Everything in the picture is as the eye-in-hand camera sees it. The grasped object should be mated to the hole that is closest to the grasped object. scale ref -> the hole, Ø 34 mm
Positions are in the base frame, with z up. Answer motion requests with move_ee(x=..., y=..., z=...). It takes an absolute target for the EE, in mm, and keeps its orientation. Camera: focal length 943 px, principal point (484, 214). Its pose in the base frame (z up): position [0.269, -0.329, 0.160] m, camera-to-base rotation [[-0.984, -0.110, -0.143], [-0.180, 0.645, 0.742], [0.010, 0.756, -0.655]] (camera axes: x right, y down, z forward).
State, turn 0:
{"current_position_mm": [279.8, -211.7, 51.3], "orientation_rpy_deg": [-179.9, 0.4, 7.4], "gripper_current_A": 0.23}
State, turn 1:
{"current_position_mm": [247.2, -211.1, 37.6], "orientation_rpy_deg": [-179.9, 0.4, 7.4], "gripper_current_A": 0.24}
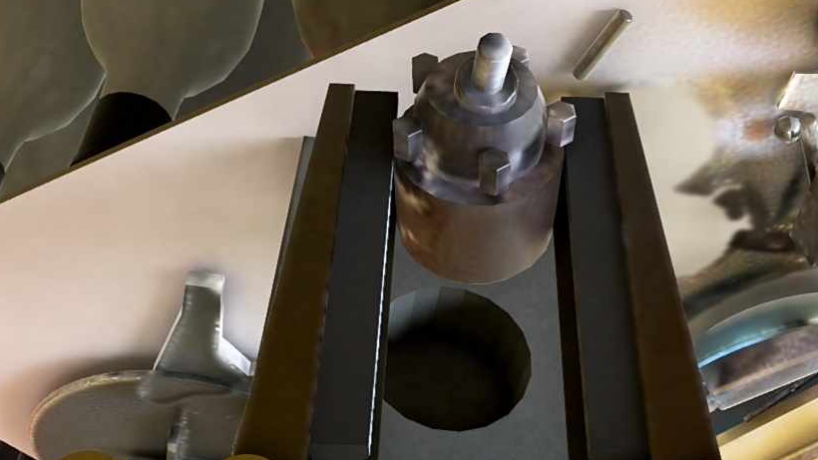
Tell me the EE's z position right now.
37.6 mm
